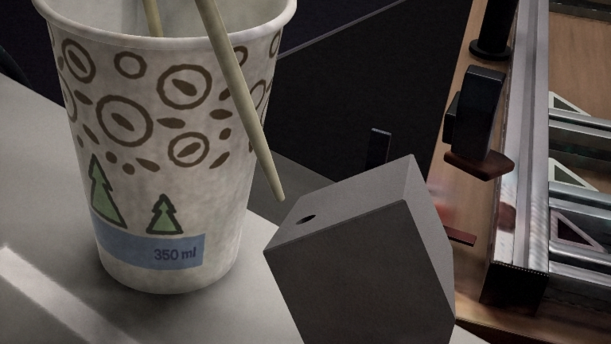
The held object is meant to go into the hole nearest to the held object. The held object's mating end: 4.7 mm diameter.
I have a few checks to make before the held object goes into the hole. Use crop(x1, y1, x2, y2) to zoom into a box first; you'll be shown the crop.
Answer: crop(210, 90, 370, 250)
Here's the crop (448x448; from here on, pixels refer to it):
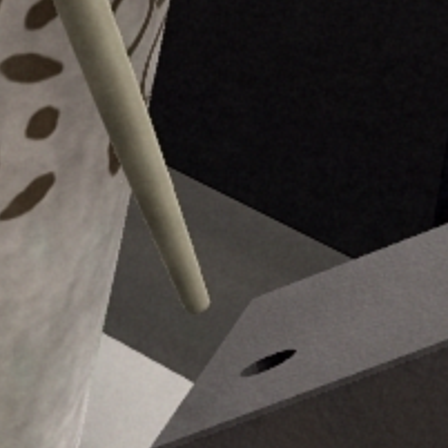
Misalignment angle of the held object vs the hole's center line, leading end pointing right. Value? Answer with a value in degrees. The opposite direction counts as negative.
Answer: -4
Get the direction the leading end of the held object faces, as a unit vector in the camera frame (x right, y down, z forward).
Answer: [0.33, 0.91, 0.26]
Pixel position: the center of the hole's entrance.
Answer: (267, 363)
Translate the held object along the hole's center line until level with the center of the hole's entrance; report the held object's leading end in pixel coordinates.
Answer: (232, 383)
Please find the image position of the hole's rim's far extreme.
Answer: (264, 357)
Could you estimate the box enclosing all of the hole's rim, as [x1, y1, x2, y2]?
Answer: [238, 349, 296, 377]
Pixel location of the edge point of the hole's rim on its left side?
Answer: (238, 376)
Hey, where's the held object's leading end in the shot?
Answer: (198, 310)
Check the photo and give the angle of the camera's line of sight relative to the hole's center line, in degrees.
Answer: 78 degrees
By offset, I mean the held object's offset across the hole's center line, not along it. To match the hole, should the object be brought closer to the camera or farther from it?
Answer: Farther
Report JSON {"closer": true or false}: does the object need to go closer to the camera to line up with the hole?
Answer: {"closer": false}
